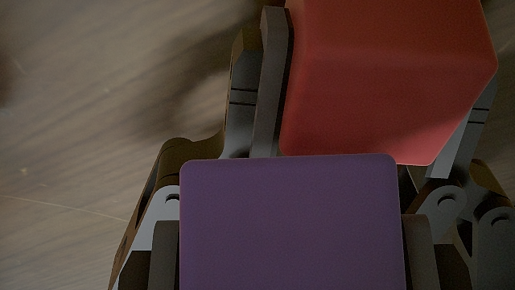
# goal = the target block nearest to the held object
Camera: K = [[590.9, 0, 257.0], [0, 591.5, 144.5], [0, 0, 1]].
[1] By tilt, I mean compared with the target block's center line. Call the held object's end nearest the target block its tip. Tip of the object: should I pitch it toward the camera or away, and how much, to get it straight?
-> Away, 22°
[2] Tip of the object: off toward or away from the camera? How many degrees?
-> Toward, 22°
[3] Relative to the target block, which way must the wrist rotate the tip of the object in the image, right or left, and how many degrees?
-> Left, 2 degrees
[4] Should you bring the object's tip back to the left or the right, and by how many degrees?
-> The left, 2°
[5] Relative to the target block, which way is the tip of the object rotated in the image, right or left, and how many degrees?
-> Right, 2 degrees
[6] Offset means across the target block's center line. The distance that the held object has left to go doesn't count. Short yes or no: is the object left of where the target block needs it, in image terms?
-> Yes
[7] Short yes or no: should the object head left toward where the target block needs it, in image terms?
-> No
